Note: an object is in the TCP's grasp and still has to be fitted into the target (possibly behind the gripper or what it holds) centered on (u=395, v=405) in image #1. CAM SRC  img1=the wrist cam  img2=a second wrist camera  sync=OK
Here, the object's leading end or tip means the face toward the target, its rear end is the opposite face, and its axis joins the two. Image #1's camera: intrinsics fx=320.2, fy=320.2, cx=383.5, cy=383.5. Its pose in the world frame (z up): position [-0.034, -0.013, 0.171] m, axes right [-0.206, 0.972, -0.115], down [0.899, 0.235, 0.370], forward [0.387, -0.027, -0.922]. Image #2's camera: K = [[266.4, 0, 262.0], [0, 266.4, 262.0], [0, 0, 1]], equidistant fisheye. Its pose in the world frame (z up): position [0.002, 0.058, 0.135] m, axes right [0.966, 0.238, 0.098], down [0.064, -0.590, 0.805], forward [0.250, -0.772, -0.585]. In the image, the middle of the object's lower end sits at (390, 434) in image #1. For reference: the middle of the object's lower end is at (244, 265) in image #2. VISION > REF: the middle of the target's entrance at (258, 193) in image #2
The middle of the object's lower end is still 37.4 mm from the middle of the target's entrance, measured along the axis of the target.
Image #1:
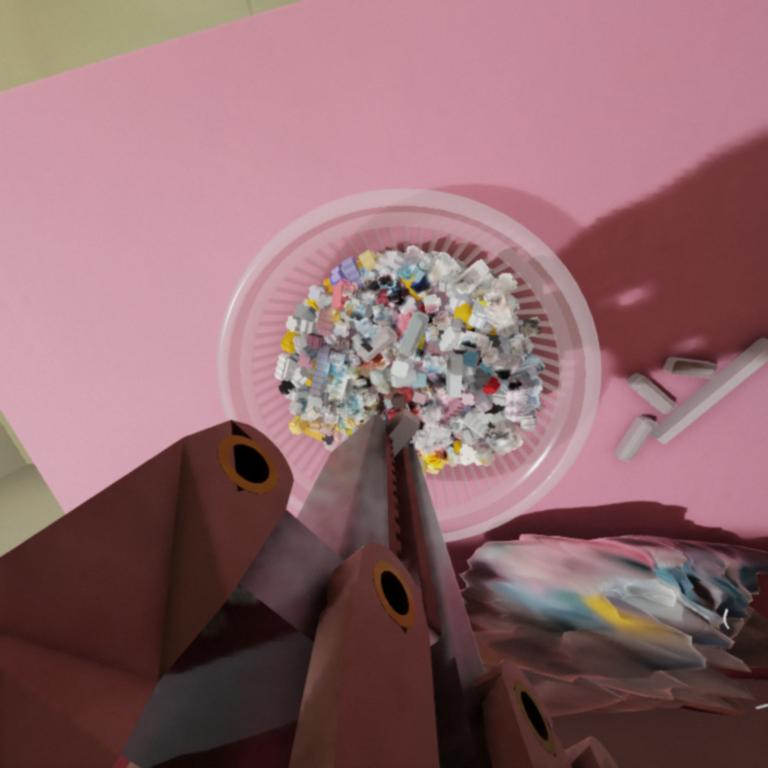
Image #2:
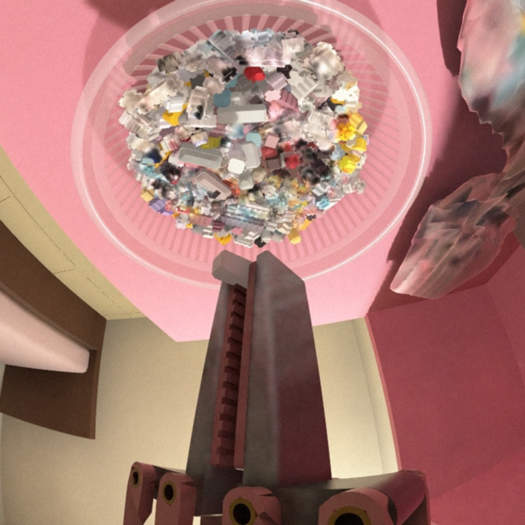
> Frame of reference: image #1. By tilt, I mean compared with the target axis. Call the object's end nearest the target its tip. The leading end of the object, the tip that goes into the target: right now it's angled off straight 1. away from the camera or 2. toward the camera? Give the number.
1

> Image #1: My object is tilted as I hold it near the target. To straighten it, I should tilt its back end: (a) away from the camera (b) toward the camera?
a

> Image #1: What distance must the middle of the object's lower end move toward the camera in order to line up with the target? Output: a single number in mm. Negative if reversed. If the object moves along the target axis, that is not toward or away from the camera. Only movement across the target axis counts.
-8

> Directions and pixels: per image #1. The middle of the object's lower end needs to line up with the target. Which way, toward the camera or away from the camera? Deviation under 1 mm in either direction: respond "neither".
away

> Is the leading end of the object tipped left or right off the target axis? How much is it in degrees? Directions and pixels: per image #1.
left, 2.1 deg
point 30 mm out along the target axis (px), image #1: (388, 443)
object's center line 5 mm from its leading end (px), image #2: (244, 278)
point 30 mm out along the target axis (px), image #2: (266, 249)
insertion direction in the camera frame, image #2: [-0.10, -0.81, 0.59]
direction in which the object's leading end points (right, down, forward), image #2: [-0.03, -0.78, 0.63]
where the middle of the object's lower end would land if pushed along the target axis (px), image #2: (239, 191)
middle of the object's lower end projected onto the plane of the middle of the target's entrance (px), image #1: (399, 388)
